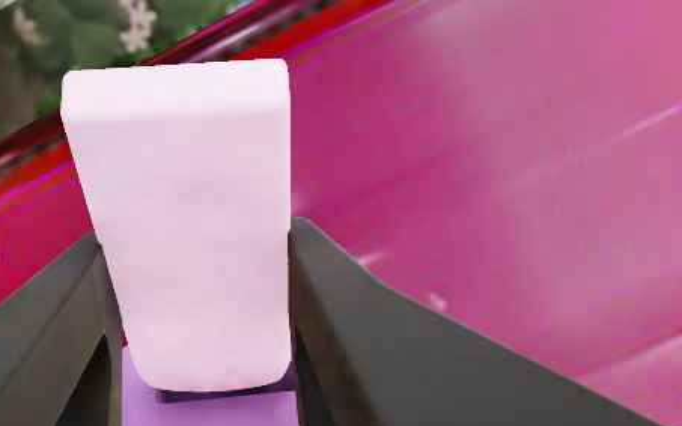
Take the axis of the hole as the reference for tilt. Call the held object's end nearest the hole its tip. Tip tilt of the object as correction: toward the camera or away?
As correction, the tip should be tilted 25° toward the camera.
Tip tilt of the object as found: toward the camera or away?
As found, the tip is tilted 25° away from the camera.
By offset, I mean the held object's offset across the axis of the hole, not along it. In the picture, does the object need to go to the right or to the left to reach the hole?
It needs to go to the right.
